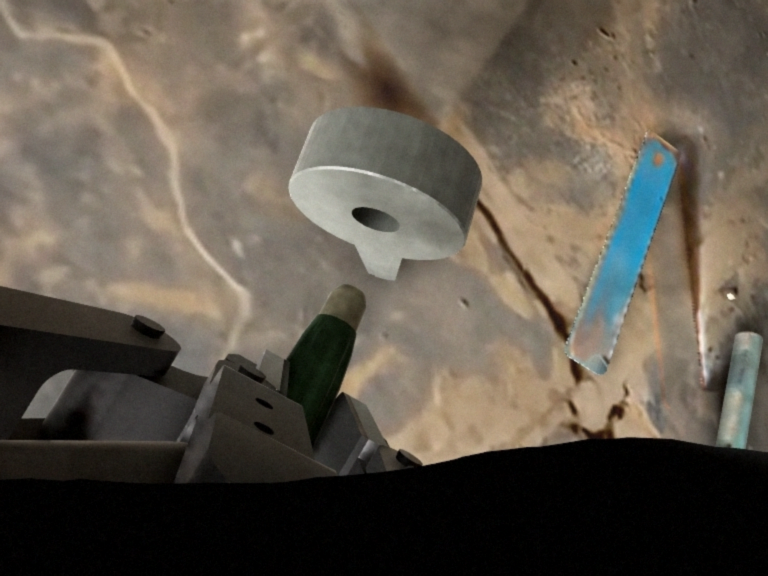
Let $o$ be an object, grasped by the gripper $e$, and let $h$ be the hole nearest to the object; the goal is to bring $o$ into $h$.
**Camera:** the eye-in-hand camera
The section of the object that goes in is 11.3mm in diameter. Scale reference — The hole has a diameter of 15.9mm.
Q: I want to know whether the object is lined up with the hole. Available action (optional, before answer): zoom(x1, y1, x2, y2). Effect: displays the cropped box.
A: zoom(130, 80, 520, 470)
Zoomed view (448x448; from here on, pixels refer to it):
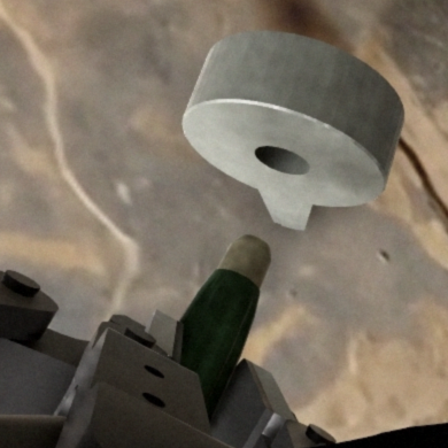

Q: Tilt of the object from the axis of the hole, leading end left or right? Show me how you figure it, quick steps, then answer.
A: Leading end at (256, 241)
30 mm back along its center line: (204, 348)
If it were straight, that would be at (216, 358)
The difference has a component of 15.0 px left
At about 4.37 px/mm, that's 15.0 / 4.37 = 3.4 mm
Its tail end leans asin(3.4 / 30) = 7° that way, so its leading end points right
Answer: right

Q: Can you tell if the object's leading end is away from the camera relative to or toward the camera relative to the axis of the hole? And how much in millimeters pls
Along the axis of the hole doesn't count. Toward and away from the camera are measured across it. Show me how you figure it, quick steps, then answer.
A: Leading end at (256, 241), hole at (282, 160)
Gap along the axis ≈ 26.4 mm
Pushed straight in, it lands at (288, 148)
Its miss has a component of 13.8 px toward the camera
Scale that way ≈ 1.51 px/mm
Offset = 13.8 / 1.51 = 9.1 mm
Answer: toward, 9.1 mm

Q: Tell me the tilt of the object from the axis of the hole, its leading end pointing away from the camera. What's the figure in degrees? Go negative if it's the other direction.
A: +12
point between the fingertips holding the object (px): (188, 390)
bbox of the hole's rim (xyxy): [254, 145, 310, 174]
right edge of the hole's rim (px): (310, 170)
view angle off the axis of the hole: 67°
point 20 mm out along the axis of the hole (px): (259, 227)
